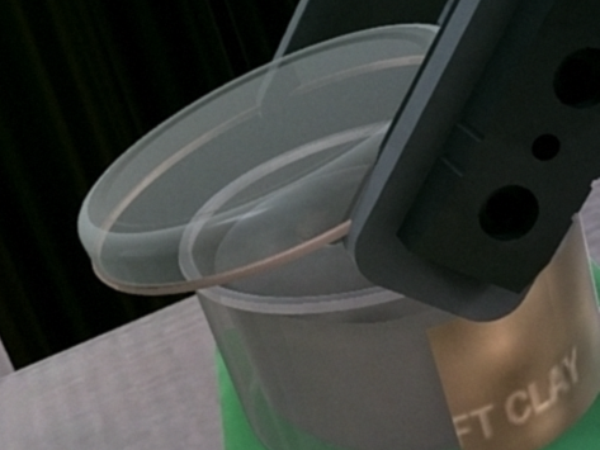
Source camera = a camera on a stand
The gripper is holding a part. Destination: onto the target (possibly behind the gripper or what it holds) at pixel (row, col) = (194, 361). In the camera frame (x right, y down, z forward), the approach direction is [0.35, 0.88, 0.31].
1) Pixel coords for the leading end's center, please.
(280, 168)
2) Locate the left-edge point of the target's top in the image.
(174, 250)
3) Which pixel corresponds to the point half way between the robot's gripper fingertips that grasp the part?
(357, 184)
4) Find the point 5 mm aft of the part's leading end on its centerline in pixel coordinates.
(265, 140)
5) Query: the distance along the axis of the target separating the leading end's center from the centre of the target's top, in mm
8.5 mm
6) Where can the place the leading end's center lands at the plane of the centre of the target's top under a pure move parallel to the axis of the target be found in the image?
(296, 217)
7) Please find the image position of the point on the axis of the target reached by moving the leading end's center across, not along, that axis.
(346, 144)
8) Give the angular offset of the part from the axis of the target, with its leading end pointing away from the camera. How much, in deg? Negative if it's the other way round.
-1
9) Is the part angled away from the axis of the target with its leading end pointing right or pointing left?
right
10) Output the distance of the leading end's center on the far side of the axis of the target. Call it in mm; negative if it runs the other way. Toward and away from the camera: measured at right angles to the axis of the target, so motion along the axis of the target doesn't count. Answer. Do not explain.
-1.3
